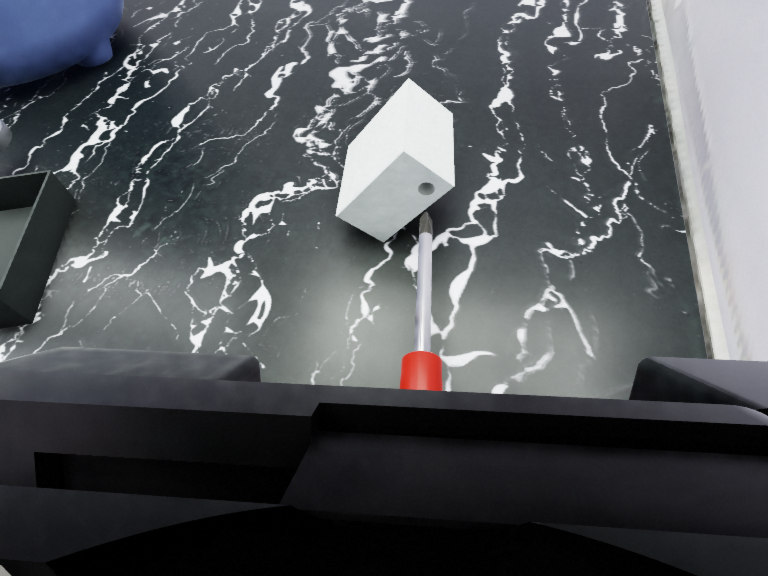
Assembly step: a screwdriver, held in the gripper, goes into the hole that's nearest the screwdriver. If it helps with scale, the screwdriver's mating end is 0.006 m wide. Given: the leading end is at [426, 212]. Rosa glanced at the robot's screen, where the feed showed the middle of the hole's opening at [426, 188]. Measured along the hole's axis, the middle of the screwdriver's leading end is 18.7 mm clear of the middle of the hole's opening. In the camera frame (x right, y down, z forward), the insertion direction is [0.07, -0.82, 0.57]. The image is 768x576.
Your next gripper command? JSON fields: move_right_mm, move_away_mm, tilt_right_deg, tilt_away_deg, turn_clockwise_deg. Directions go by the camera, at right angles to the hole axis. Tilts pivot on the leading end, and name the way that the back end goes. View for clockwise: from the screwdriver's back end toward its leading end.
{"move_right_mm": -0.3, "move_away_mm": 2.6, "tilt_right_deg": 0, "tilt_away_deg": 3, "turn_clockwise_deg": 0}
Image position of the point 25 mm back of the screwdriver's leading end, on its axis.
[425, 252]
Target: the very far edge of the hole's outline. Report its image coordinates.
[426, 195]
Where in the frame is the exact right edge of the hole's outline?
[434, 188]
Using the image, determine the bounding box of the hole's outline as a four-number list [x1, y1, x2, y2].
[417, 182, 434, 195]
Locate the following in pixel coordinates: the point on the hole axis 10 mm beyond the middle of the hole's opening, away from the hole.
[426, 203]
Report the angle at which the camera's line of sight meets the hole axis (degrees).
43
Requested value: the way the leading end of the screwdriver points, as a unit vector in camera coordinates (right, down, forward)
[0.08, -0.79, 0.61]
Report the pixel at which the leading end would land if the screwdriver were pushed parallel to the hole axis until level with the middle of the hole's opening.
[427, 184]
